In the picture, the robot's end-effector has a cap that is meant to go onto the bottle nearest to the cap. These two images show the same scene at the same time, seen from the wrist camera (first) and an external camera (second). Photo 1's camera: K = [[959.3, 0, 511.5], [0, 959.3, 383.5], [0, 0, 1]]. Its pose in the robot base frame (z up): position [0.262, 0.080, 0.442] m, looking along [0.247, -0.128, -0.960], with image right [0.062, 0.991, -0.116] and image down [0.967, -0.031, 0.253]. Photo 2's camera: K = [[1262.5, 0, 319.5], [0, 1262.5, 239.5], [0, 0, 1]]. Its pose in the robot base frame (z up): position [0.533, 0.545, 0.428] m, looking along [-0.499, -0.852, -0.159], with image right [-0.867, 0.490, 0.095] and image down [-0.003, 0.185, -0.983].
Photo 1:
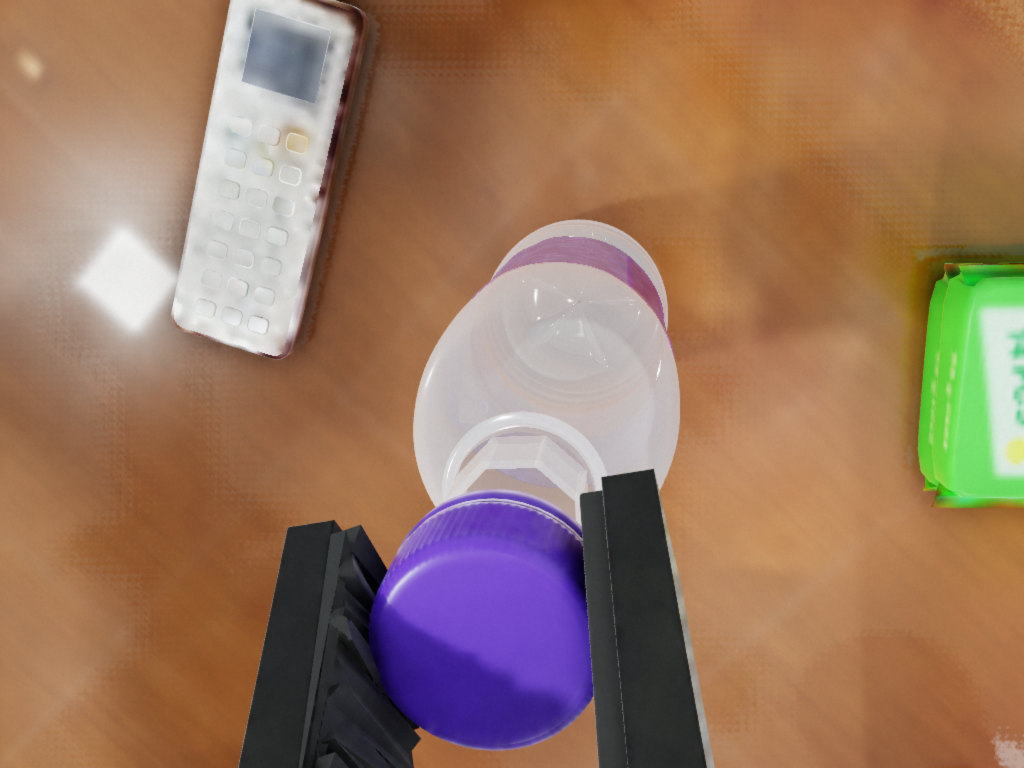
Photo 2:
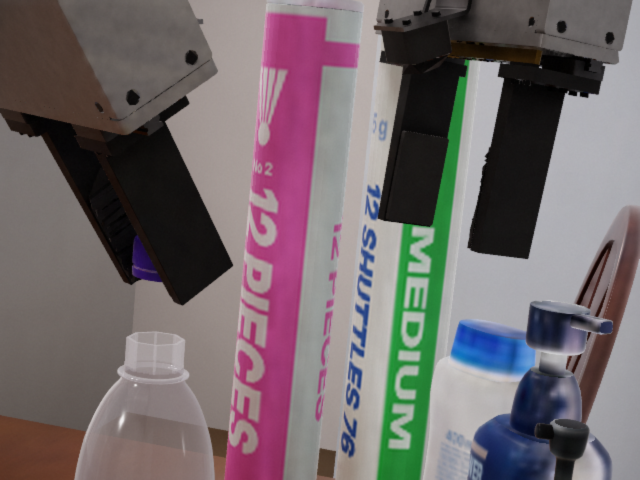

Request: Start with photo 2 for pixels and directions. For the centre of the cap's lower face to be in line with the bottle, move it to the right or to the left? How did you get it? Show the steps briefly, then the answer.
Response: Leading end at [167, 275], bottle at [155, 338]
Gap along the axis ≈ 27.6 mm
Pushed straight on, it lands at [162, 338]
Its miss has a component of 6.8 px to the right
Scale that way ≈ 2.36 px/mm
Offset = 6.8 / 2.36 = 2.9 mm
=> left
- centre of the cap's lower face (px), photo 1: [501, 588]
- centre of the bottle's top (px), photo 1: [514, 526]
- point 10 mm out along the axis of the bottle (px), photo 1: [507, 551]
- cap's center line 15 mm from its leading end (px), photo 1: [485, 645]
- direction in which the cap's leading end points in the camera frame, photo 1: [0.12, -0.27, 0.96]
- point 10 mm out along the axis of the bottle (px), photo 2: [157, 315]
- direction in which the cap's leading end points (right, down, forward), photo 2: [-0.08, 0.98, 0.17]
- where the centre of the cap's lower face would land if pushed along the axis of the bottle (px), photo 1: [522, 512]

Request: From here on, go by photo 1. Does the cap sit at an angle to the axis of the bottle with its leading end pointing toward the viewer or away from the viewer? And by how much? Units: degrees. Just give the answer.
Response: toward, 1 deg
